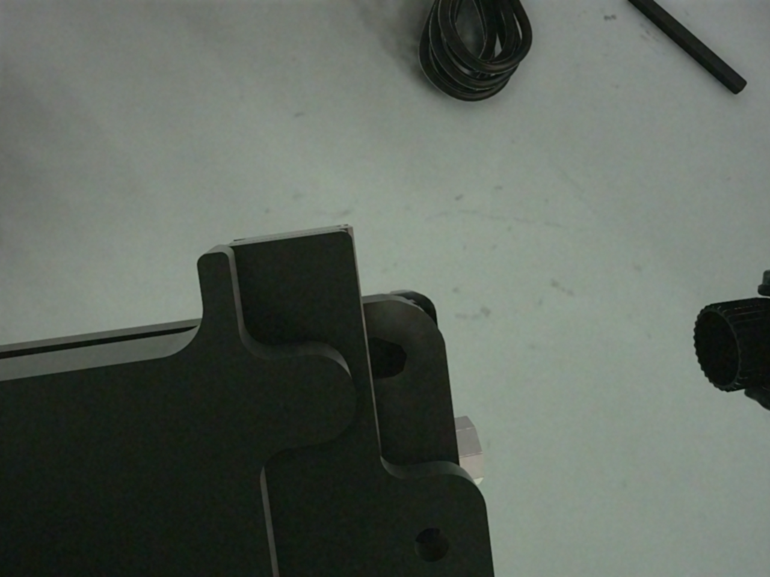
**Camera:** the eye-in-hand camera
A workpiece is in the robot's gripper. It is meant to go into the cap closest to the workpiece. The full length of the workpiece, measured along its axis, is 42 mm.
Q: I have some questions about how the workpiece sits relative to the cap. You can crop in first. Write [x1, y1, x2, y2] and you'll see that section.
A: [340, 147, 770, 577]
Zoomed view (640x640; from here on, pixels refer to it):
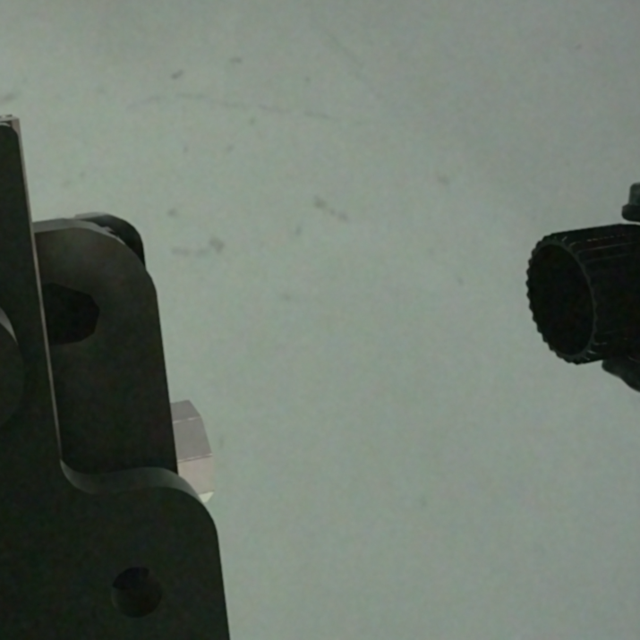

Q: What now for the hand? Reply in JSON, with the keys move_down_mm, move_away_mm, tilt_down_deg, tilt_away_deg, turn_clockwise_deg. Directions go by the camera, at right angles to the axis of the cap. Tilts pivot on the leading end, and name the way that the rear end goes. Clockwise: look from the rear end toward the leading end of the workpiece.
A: {"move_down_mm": -9.4, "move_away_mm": -7.4, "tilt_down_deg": 0, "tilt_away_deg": 0, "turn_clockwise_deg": 0}
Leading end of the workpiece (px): (197, 450)
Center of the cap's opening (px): (560, 299)
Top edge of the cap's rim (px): (546, 244)
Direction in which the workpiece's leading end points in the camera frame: [0.97, -0.16, 0.19]
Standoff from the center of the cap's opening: 45.4 mm
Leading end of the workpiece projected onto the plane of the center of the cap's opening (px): (547, 382)
